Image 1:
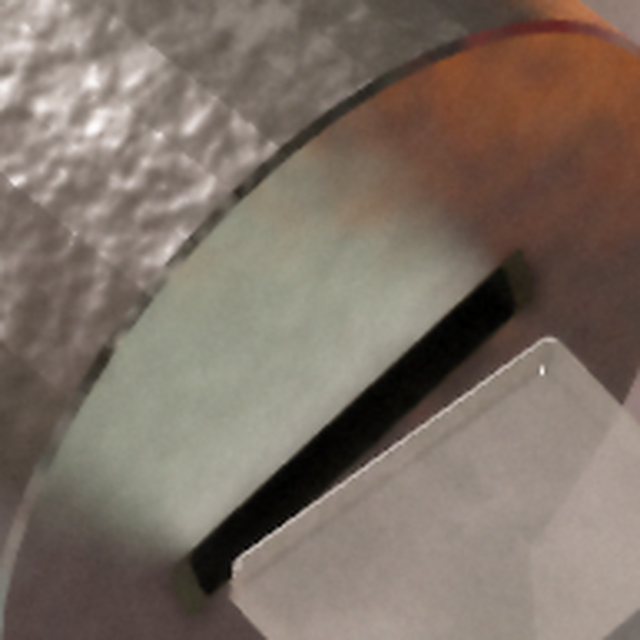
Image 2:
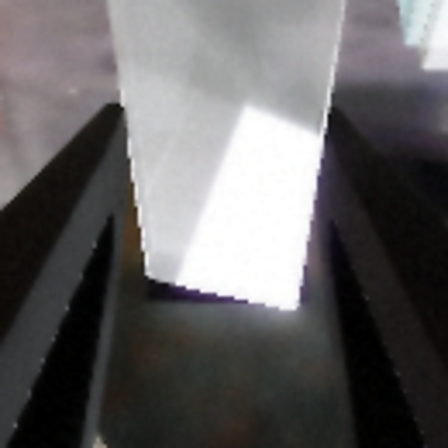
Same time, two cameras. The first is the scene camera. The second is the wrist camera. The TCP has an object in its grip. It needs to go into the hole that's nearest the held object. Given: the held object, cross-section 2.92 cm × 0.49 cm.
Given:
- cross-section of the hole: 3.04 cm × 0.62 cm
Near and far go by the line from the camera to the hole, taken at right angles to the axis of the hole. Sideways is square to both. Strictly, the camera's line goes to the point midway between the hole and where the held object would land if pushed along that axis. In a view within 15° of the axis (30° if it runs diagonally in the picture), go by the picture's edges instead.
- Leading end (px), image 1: [388, 461]
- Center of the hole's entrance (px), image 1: [355, 431]
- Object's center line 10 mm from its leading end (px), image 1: [483, 563]
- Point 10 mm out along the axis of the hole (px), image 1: [454, 513]
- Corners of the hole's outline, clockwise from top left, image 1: [187, 556], [503, 264], [517, 310], [205, 600]
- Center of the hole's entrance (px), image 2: [223, 282]
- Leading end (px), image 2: [222, 281]
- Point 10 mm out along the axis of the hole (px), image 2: [219, 272]
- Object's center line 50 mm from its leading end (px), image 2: [223, 146]
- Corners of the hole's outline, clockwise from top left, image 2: [149, 264], [299, 266], [301, 302], [146, 299]
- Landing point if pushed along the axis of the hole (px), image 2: [224, 284]
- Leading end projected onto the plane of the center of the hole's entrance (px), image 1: [352, 431]
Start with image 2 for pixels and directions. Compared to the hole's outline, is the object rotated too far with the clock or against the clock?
with
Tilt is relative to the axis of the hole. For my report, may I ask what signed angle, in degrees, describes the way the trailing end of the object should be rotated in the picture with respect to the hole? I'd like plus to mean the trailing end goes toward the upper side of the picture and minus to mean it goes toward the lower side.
-11°
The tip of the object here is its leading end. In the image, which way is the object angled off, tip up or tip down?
Tip down
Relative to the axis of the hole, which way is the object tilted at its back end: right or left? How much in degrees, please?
Right, 5°
